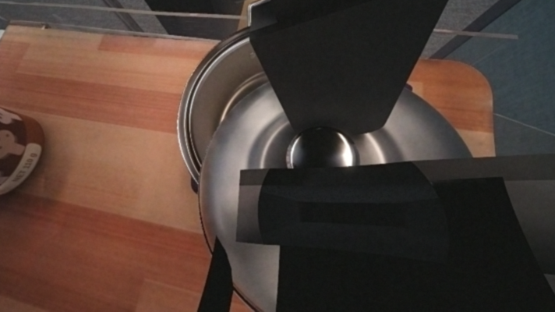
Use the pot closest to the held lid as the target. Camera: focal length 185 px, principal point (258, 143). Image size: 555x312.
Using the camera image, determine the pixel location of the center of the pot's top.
(284, 111)
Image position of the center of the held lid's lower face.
(316, 175)
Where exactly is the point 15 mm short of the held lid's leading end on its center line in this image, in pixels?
(319, 164)
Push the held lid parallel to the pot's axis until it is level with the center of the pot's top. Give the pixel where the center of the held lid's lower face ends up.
(311, 177)
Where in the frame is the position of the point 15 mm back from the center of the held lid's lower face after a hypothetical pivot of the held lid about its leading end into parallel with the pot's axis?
(328, 171)
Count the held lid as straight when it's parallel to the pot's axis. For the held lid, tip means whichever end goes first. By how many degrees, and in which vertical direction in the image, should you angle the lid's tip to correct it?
7° up
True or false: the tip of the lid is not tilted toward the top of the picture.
True
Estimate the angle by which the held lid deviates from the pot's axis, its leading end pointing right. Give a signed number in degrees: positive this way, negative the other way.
8
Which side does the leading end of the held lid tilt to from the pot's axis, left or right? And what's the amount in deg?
Right, 8°
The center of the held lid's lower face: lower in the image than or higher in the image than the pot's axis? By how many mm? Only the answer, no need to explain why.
Lower, 28.8 mm
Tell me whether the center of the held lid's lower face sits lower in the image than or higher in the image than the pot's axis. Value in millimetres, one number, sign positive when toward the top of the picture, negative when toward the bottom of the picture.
-28.8
